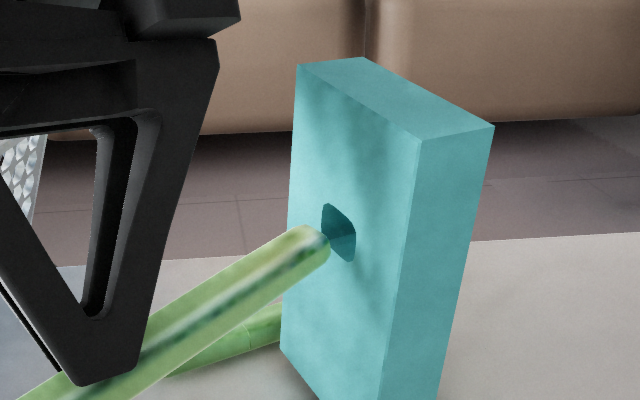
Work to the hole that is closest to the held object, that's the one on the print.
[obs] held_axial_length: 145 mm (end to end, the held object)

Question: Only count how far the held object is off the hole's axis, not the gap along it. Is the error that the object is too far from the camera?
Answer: No

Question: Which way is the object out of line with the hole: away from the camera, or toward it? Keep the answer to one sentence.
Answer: It is out of line toward the camera.

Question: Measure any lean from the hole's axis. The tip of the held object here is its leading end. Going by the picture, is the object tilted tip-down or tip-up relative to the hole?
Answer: tip-up

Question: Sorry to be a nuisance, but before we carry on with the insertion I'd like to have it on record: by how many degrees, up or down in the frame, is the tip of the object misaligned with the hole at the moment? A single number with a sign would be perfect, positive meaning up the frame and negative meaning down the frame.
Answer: +16°

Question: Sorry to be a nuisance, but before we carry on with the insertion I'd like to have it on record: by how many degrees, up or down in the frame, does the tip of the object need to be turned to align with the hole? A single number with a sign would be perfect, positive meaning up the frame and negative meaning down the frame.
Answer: -16°

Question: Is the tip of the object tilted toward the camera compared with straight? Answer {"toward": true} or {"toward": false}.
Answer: {"toward": false}
